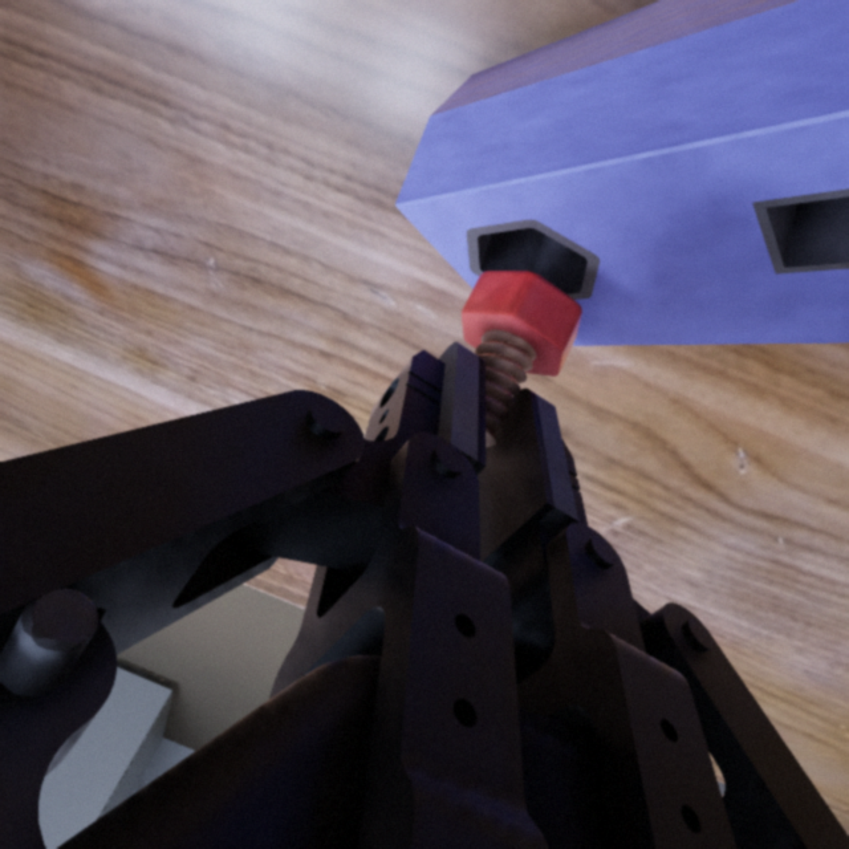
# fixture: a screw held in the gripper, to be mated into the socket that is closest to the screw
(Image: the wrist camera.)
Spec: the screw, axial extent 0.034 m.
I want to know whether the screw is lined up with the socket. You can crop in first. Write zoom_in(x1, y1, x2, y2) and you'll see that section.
zoom_in(430, 180, 700, 450)
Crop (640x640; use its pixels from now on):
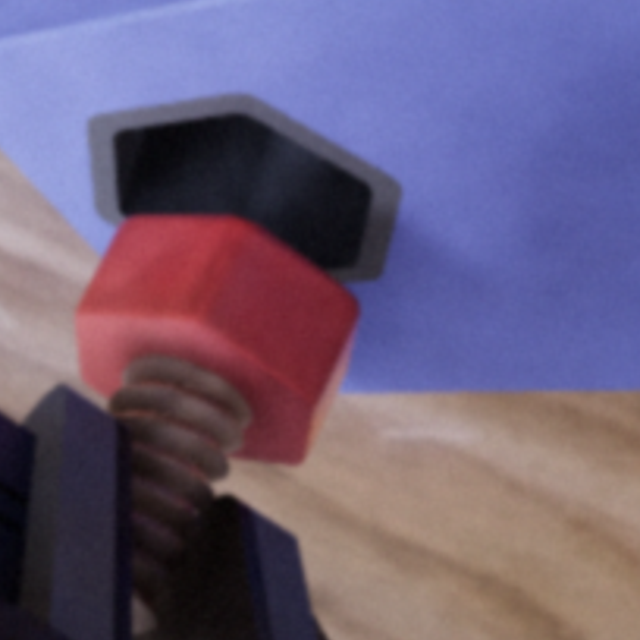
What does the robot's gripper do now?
Swing the screw's rear end 8° right, pivoting on its leading end. Shift the screw 2.6 mm left. Then guide it straight in.
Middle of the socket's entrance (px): [238, 201]
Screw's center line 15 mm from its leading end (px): [175, 422]
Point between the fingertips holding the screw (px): [105, 578]
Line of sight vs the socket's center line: 59°
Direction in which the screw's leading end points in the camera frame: [0.44, -0.86, 0.26]
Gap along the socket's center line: 7.7 mm
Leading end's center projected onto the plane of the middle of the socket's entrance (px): [265, 209]
